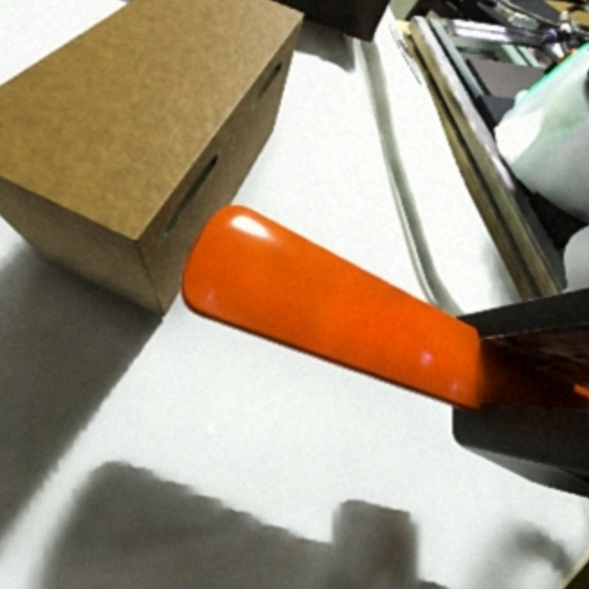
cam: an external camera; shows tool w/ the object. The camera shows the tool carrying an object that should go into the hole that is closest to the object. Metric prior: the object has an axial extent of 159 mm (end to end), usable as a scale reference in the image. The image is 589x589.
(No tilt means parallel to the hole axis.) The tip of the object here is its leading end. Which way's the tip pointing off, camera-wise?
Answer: Toward the camera.
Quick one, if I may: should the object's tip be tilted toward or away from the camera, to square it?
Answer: Away
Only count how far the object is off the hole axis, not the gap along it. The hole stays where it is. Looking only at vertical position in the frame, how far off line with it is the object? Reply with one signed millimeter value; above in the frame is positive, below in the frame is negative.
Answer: -9.2 mm
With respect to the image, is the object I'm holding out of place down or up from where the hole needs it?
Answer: down
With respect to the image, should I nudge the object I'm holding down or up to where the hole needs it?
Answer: up
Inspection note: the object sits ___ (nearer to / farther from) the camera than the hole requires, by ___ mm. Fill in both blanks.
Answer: Nearer to, 11.1 mm
